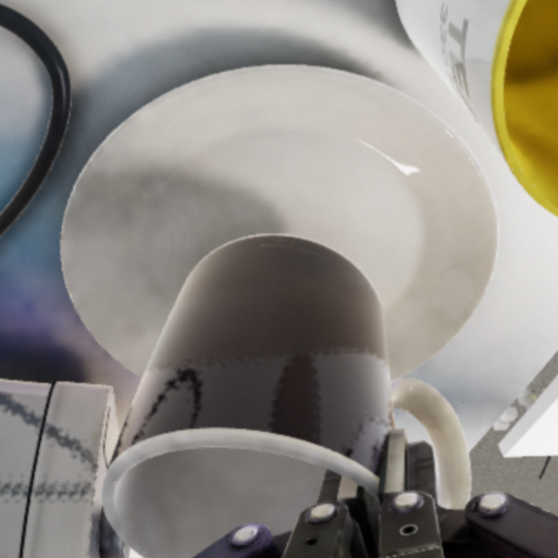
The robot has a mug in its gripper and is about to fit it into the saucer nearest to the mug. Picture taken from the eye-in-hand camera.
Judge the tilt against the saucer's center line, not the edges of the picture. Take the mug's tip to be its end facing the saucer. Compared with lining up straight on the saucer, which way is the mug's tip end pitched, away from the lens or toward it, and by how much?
Away from the lens, 10°
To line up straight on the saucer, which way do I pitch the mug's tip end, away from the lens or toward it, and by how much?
Toward the lens, 10°
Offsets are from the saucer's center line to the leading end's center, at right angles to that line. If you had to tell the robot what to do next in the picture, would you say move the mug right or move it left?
I'd say move it right.
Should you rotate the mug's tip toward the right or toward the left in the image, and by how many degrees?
Toward the left, 8°
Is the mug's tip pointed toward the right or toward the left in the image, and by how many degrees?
Toward the right, 8°
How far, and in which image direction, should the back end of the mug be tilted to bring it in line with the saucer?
8° to the right
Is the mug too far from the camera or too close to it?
Too far from the camera, by 10.4 mm.
